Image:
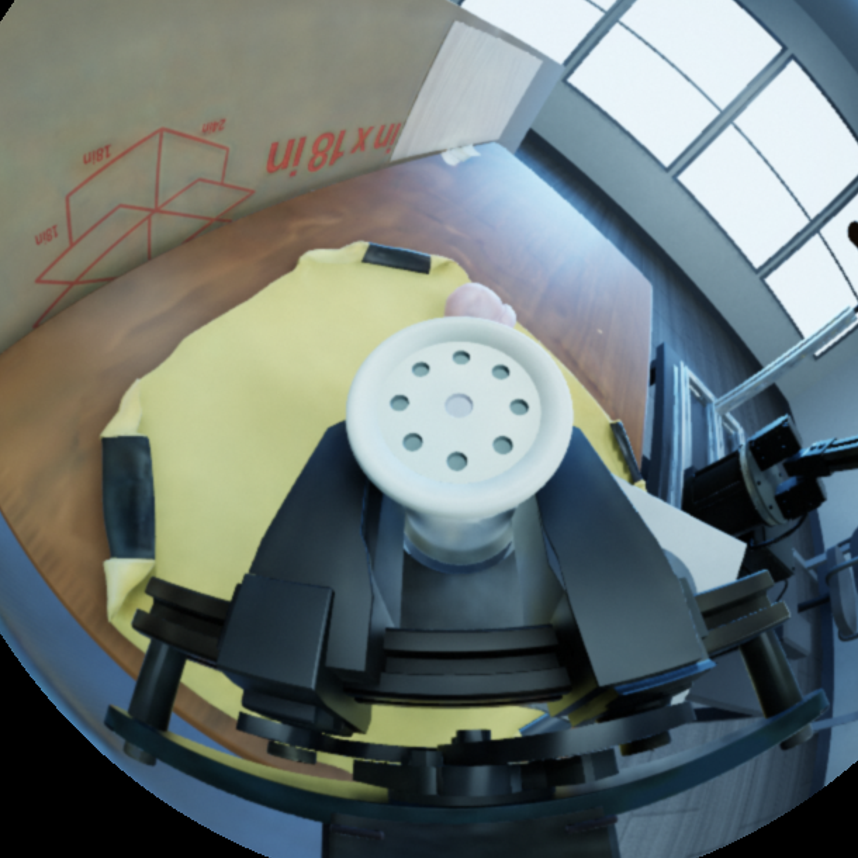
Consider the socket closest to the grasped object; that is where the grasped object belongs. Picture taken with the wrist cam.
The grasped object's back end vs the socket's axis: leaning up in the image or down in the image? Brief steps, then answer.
Leading end at (460, 504)
30 mm back along its center line: (459, 457)
If it were straight, that would be at (463, 464)
The difference has a component of 5.9 px up in the image
At about 5.44 px/mm, that's 5.9 / 5.44 = 1.1 mm
Its back end leans asin(1.1 / 30) = 2° that way, so its leading end points down in the image
So: up
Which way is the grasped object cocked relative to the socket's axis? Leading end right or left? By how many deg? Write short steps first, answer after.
Leading end at (460, 504)
30 mm back along its center line: (459, 457)
If it were straight, that would be at (463, 464)
The difference has a component of 4.1 px left
At about 5.89 px/mm, that's 4.1 / 5.89 = 0.7 mm
Its back end leans asin(0.7 / 30) = 1° that way, so its leading end points right
So: right, 1°
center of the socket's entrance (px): (459, 506)
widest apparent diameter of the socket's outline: 139 px
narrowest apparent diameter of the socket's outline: 130 px
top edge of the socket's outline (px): (460, 443)
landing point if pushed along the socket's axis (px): (460, 505)
